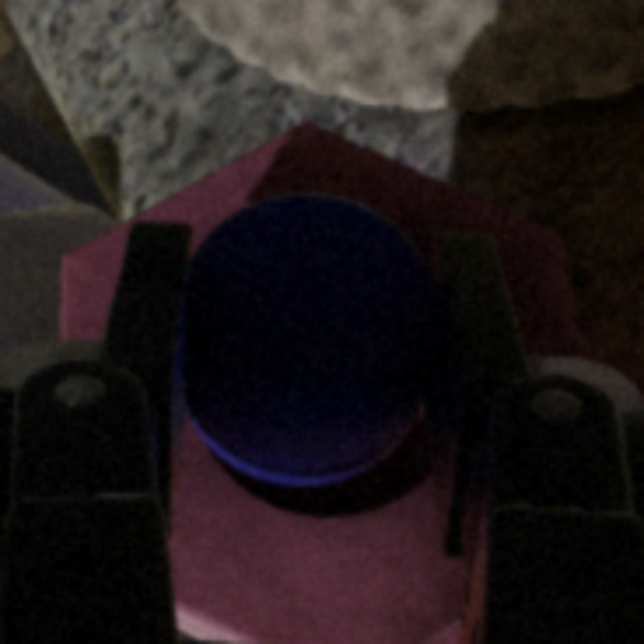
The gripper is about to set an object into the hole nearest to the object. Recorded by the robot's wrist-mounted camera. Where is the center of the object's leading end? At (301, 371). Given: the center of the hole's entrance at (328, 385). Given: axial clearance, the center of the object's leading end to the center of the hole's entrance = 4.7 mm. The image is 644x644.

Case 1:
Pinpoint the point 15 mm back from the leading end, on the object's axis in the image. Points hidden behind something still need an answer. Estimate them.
(308, 314)
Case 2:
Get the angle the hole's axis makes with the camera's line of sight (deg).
19
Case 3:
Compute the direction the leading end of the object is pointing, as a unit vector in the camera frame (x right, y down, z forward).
[0.00, 0.64, 0.77]
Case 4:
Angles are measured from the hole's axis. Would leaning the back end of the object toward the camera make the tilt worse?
No
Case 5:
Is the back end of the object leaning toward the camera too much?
No
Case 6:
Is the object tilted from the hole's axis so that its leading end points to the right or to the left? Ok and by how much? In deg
2° right
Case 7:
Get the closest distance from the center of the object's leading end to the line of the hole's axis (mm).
3.7
